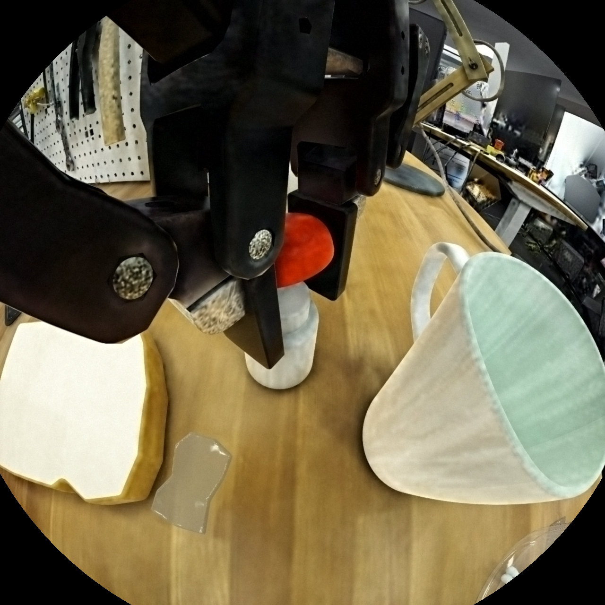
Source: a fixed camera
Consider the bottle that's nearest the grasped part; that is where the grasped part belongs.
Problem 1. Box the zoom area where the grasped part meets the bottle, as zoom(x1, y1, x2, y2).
zoom(200, 180, 360, 340)
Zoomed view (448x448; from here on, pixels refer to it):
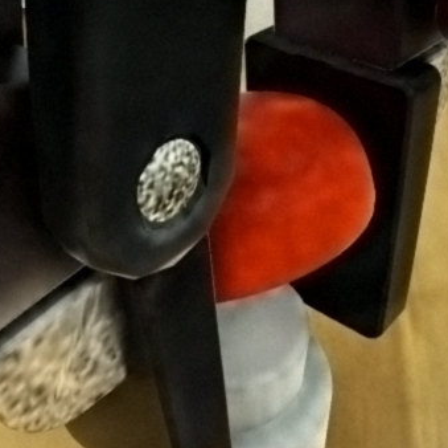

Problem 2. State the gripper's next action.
Tilt the grasped part's upper end 15.8 degrees right and 12.4 degrees towards the camera, pivoting on its lower end. Shift the grasped part 0.9 mm left and 2.6 mm away from the camera. Then push it straight on.

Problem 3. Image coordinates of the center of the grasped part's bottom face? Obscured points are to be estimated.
[233, 223]

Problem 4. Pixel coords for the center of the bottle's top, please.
[223, 316]

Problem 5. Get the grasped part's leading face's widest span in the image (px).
288

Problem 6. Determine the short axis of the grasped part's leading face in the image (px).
131

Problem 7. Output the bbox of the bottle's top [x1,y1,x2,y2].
[134, 256, 310, 388]

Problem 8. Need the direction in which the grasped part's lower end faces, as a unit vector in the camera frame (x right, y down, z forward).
[0.20, 0.77, 0.61]

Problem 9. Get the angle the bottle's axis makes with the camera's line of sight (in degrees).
42.3

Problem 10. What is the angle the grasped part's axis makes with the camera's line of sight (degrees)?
63.6

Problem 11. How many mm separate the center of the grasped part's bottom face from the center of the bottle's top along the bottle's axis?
17.2 mm

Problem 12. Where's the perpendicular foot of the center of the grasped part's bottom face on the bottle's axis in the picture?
[225, 207]

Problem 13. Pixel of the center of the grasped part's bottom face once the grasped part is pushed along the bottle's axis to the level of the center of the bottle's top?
[230, 333]
